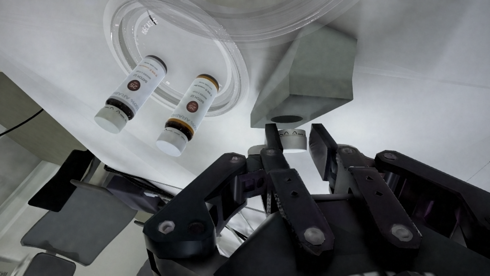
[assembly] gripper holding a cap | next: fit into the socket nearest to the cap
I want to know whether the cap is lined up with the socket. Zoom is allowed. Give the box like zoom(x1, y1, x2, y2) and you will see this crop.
zoom(240, 60, 340, 160)
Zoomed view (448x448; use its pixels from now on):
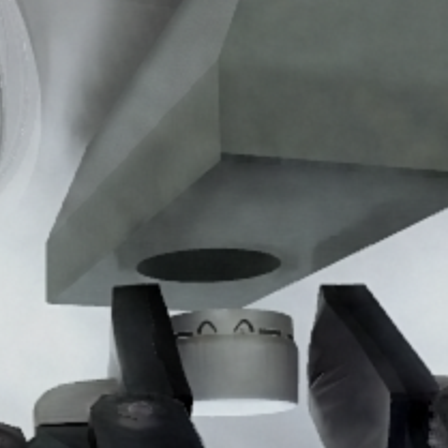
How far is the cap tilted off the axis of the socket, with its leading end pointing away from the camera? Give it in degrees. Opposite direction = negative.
0
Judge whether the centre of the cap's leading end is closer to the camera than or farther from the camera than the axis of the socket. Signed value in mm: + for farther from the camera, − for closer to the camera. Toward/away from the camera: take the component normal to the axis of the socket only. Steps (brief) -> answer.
Leading end at (223, 321), socket at (207, 266)
Gap along the axis ≈ 10.6 mm
Pushed straight in, it lands at (221, 254)
Its miss has a component of 11.0 px closer to the camera
Scale that way ≈ 1.52 px/mm
Offset = 11.0 / 1.52 = 7.2 mm
=> -7.2
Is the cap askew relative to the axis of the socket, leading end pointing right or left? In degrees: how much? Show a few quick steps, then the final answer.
Leading end at (223, 321)
10 mm back along its center line: (225, 385)
If it were straight, that would be at (225, 385)
The difference has a component of 0.5 px right
At about 6.66 px/mm, that's 0.5 / 6.66 = 0.1 mm
Its back end leans asin(0.1 / 10) = 1° that way, so its leading end points left
=> Left, 1°
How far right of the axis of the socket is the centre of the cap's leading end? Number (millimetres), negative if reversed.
2.3
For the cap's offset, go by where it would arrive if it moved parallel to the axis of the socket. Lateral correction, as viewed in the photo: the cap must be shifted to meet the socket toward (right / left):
Left
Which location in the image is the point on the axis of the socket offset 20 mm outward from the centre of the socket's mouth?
(210, 388)
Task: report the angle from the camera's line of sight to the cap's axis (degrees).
79°
